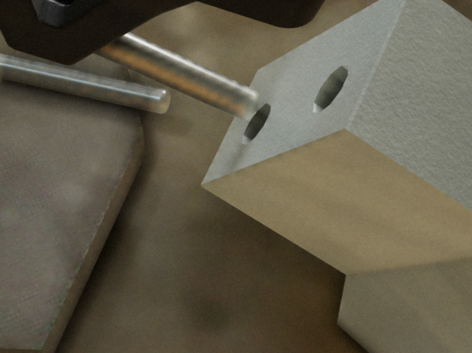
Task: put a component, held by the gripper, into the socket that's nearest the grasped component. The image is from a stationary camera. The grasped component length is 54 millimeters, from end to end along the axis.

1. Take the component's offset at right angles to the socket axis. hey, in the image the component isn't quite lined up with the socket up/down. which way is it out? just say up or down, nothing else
up

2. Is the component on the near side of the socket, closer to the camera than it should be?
No

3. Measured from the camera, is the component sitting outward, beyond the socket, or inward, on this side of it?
Outward

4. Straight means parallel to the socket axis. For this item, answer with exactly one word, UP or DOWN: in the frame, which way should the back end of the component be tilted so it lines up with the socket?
UP

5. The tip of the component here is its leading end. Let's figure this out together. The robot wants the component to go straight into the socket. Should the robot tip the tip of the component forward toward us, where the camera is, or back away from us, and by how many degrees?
Forward toward us, 5.9 degrees.
